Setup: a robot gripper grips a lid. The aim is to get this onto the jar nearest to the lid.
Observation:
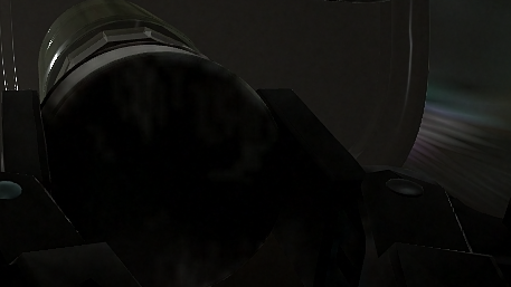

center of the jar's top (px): [135, 115]
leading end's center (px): [144, 159]
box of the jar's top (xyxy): [50, 31, 220, 197]
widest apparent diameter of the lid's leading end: 239 px
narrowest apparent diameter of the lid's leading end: 231 px
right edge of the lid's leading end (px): [264, 160]
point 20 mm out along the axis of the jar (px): [147, 135]
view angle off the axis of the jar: 13°
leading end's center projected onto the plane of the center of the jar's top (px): [127, 126]
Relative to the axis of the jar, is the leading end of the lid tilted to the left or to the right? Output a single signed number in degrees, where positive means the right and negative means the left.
-3
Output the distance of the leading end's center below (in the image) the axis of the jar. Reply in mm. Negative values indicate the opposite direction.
2.4
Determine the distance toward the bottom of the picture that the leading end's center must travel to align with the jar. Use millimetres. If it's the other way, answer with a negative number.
-2.4
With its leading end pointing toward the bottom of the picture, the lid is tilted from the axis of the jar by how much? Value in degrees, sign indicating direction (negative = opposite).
2
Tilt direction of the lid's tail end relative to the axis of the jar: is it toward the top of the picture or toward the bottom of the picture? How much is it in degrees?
up, 2°
